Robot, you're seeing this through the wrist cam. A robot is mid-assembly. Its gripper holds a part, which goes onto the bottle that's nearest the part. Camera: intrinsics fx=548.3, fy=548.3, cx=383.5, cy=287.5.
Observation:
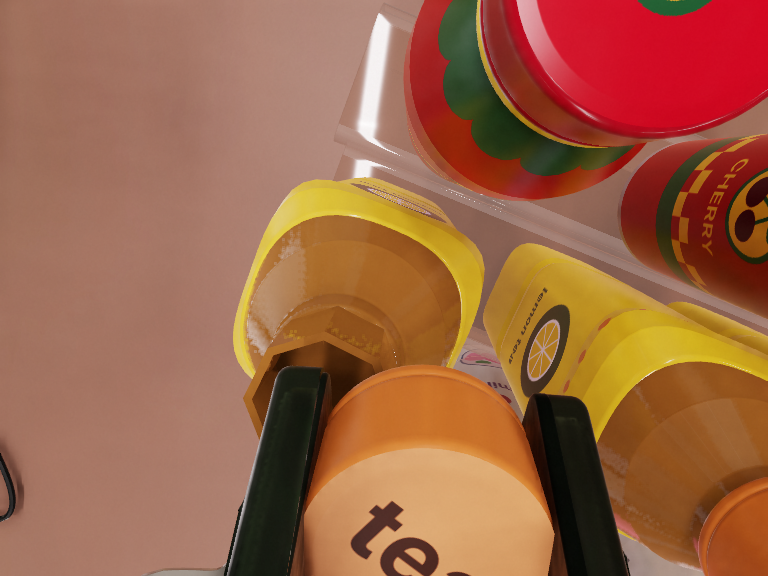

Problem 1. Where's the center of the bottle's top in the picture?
(319, 405)
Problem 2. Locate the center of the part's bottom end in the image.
(422, 455)
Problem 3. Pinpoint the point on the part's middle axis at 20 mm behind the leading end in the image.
(424, 556)
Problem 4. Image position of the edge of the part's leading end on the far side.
(406, 538)
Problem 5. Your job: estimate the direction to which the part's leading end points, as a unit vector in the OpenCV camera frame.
[0.06, -0.30, 0.95]
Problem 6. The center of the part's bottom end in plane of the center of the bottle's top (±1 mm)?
No
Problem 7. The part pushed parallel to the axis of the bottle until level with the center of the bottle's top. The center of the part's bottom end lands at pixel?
(421, 428)
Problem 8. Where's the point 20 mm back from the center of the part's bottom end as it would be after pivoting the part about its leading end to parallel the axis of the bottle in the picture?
(426, 544)
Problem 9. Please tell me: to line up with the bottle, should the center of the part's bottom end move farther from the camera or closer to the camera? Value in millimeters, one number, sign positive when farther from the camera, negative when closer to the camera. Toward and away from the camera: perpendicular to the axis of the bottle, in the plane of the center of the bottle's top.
-1.1
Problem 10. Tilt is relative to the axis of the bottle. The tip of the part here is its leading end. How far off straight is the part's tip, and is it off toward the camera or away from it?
5°, toward the camera
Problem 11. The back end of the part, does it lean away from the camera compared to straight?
Yes
